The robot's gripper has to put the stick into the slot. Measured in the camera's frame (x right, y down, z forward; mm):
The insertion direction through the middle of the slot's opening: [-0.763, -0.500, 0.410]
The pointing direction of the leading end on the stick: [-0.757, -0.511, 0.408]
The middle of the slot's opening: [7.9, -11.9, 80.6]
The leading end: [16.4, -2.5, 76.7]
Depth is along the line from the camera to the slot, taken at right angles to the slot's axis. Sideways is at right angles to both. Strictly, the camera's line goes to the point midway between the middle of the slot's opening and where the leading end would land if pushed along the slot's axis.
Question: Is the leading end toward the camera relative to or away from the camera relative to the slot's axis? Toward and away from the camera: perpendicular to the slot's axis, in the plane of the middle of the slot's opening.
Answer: away
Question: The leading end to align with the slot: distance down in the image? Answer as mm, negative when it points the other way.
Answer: -3.4
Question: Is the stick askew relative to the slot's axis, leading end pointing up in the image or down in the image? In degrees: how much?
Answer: up, 1°
